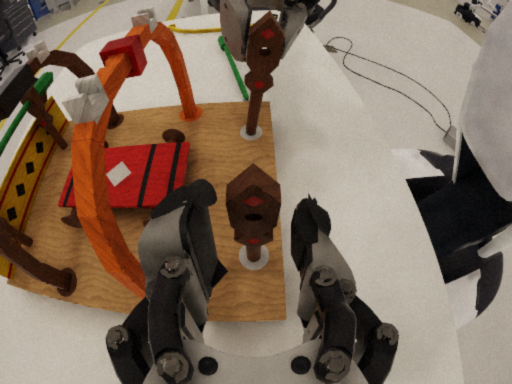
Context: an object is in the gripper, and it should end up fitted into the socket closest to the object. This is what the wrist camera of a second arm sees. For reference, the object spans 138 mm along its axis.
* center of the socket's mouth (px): (251, 131)
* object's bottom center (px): (250, 130)
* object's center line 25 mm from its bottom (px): (253, 116)
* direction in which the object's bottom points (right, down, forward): [-0.11, 0.35, 0.93]
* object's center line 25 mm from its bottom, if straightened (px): (250, 113)
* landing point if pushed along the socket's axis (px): (250, 132)

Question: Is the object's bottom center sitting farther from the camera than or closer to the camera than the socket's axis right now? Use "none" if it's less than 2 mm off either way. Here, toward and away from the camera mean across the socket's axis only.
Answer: none

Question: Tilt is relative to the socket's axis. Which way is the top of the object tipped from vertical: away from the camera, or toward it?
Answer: toward

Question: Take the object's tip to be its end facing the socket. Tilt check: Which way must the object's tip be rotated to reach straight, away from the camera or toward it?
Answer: The tip must be rotated 10° toward the camera.
